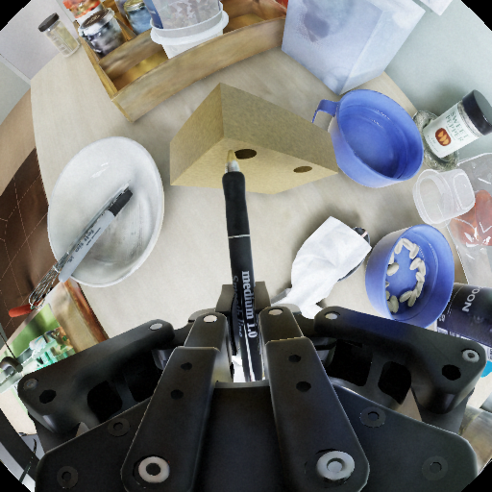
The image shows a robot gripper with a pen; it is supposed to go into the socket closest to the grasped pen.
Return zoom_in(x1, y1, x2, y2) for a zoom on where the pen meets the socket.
zoom_in(180, 110, 310, 240)
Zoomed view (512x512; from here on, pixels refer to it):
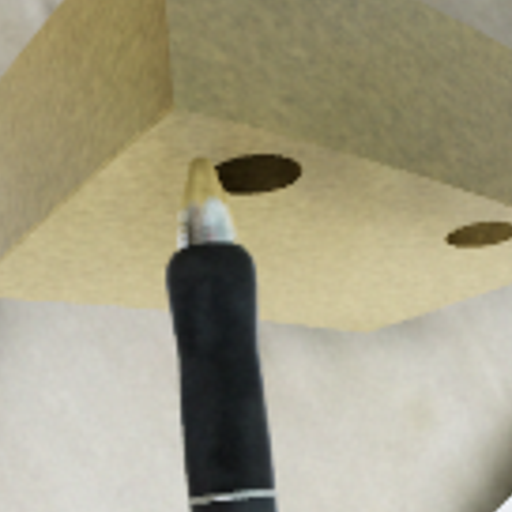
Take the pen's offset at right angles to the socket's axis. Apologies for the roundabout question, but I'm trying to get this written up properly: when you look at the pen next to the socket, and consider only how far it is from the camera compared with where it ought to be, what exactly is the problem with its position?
It's too close to the camera
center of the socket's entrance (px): (253, 175)
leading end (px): (200, 160)
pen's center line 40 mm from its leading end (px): (227, 447)
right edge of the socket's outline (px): (302, 171)
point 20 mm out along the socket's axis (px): (268, 304)
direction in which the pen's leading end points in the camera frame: [-0.10, -1.00, 0.01]
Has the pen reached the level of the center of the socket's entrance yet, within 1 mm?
yes
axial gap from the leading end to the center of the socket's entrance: 0.0002 m
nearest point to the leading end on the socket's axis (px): (254, 176)
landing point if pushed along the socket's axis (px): (200, 159)
